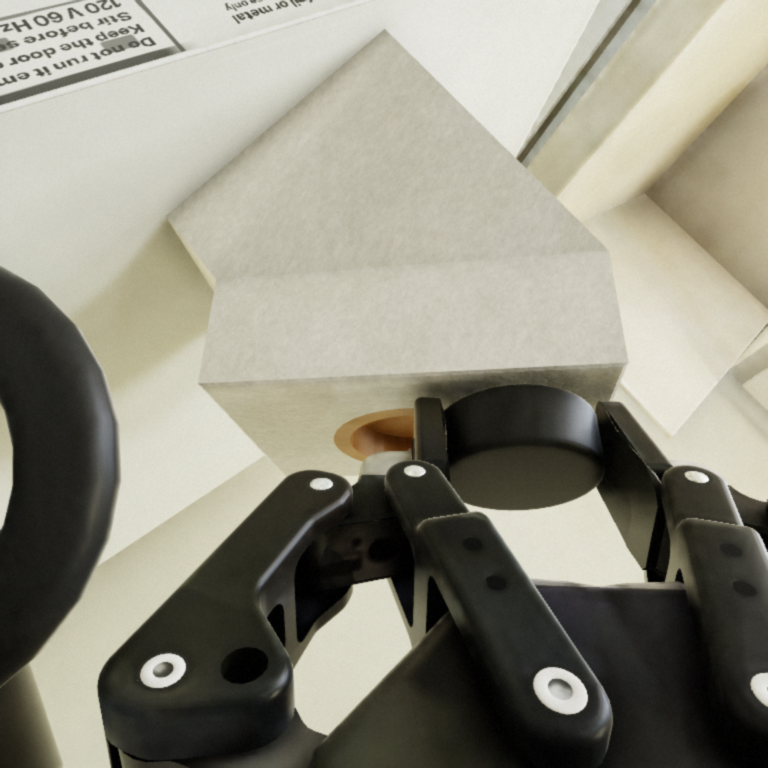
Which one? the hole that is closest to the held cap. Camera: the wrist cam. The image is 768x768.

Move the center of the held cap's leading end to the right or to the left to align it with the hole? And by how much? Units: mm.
28.4 mm left

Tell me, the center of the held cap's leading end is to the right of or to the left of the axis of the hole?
right

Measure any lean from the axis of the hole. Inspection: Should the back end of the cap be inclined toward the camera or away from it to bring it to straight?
The back end should be inclined 7.1° away from the camera.

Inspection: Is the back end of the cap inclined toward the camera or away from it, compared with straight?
The back end is inclined 7.1° toward the camera.

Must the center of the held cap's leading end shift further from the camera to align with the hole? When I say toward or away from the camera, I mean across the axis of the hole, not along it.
yes

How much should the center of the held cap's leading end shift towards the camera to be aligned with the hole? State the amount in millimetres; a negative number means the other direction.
-25.3
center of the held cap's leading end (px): [514, 423]
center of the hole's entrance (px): [418, 442]
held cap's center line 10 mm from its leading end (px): [517, 456]
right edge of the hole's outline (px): [487, 440]
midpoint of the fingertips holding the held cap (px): [512, 436]
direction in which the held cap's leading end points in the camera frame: [0.04, -0.83, 0.55]
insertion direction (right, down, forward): [0.02, -0.90, 0.45]
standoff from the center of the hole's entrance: 5.0 mm
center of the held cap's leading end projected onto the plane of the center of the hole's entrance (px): [513, 407]
